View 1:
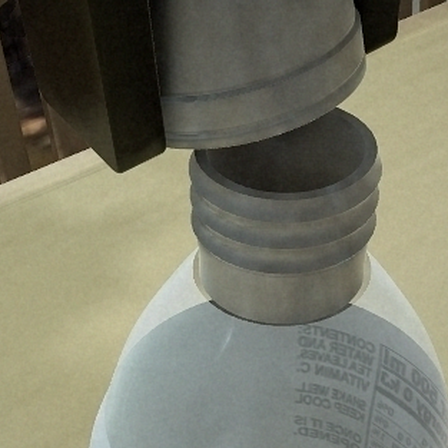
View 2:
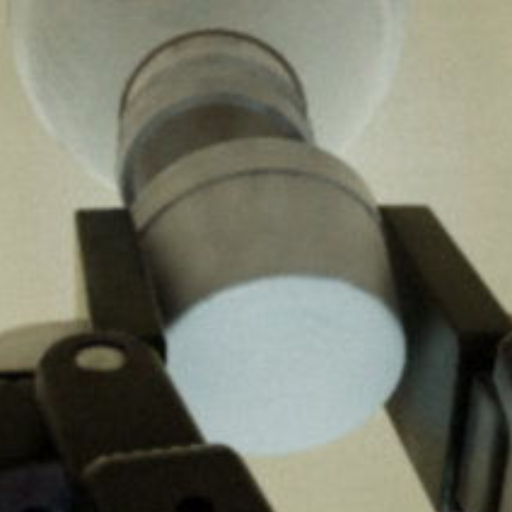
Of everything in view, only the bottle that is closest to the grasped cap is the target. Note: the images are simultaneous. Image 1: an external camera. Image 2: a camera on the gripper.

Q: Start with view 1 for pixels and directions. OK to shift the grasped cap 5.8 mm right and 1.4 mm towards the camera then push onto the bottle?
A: Not yet. Swing the grasped cap's tail end 12 degrees right and 6 degrees towards the camera, pivoting on its leading end. Then make that move, and slide it straight on.
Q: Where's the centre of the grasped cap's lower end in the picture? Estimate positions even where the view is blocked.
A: (242, 89)
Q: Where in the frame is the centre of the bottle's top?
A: (285, 146)
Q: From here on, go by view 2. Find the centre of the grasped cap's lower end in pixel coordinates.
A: (248, 241)
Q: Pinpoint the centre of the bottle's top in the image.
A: (217, 181)
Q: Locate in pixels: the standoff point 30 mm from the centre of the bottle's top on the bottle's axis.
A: (226, 299)
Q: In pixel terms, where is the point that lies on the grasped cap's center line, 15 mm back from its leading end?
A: (266, 323)
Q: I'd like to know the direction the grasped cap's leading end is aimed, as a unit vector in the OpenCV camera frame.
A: [-0.03, -0.64, 0.77]
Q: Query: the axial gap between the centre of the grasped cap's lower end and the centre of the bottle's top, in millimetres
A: 7.7
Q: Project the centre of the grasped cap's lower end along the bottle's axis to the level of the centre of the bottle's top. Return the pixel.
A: (245, 214)
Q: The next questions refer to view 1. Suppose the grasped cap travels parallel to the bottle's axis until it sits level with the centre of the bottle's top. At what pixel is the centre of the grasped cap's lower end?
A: (242, 140)
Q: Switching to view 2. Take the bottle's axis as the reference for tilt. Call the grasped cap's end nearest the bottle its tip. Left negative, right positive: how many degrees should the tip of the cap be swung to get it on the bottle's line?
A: 4°
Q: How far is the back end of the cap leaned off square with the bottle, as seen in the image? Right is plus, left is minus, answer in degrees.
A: 4°
